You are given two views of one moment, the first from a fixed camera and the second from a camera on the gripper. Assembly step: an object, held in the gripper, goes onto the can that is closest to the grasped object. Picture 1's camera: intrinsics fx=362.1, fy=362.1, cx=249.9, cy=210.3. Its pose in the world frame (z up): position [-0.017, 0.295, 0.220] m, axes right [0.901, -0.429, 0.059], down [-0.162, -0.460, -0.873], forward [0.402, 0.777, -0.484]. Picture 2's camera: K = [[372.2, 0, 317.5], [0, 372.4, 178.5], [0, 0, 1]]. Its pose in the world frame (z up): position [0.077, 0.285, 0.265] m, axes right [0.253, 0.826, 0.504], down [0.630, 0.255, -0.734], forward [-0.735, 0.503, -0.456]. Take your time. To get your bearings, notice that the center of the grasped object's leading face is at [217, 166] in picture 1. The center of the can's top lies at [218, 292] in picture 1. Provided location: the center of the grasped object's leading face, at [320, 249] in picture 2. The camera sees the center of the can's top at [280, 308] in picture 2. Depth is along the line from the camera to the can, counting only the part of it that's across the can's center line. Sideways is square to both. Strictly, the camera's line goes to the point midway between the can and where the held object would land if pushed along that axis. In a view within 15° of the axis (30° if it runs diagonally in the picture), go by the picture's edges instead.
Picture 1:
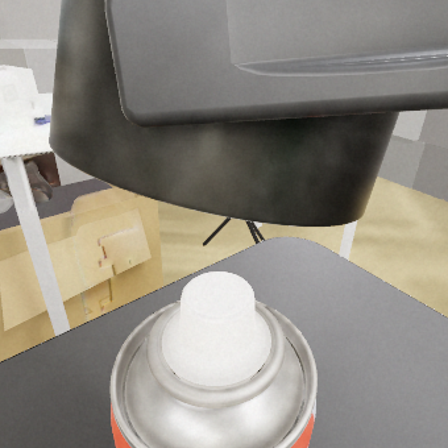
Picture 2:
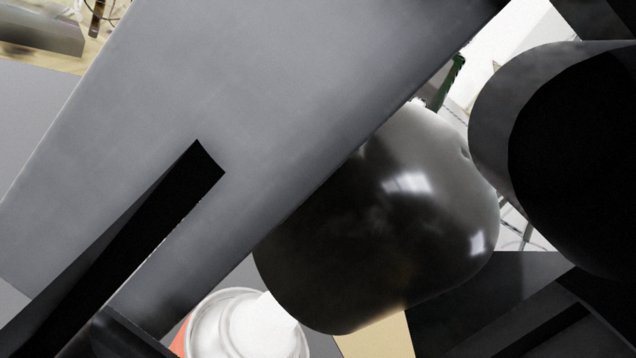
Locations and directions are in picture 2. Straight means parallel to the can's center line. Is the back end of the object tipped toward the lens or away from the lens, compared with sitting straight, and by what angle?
Toward the lens, 7°
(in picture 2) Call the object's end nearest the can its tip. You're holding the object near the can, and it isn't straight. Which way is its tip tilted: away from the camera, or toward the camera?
away
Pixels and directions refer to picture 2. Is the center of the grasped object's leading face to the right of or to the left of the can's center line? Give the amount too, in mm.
left, 1.5 mm
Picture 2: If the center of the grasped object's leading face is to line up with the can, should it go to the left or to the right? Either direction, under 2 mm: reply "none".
none
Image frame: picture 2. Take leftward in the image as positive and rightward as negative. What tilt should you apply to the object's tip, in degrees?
-14°
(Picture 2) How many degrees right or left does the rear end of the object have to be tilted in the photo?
14° left.
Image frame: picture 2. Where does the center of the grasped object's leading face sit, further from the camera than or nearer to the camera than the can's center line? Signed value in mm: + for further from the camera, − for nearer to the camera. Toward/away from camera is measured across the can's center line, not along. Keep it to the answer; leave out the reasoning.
0.2
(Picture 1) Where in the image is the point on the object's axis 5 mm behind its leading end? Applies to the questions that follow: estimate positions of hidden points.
[223, 138]
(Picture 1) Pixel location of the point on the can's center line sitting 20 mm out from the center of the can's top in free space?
[220, 213]
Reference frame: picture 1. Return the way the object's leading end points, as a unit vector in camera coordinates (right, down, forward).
[-0.24, 0.92, 0.29]
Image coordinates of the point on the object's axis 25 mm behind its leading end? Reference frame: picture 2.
[377, 211]
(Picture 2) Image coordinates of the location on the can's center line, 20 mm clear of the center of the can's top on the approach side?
[308, 273]
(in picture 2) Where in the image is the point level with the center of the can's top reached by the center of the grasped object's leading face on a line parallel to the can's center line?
[277, 304]
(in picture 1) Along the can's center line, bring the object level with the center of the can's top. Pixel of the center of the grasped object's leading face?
[215, 296]
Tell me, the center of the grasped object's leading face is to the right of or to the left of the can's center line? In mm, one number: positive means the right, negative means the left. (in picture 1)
-0.8
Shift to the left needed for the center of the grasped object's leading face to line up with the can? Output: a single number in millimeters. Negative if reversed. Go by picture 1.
-0.8
